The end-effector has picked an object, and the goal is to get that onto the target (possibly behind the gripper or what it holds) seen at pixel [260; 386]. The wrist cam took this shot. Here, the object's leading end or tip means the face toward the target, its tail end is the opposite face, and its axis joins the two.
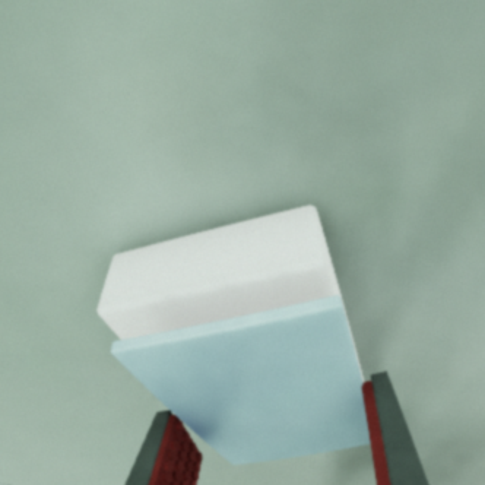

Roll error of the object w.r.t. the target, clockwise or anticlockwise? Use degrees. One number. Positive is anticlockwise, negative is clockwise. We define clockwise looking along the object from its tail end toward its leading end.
0
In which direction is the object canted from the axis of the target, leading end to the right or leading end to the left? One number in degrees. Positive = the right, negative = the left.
-1
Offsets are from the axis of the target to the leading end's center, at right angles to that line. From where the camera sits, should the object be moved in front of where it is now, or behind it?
behind
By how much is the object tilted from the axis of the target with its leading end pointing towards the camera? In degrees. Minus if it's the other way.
0
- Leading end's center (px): (270, 401)
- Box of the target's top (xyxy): [92, 262, 371, 447]
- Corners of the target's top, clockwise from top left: (92, 312), (324, 262), (371, 426), (226, 447)
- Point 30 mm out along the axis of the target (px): (261, 468)
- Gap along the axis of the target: 14.3 mm
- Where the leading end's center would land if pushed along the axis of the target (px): (268, 361)
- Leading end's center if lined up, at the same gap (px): (260, 423)
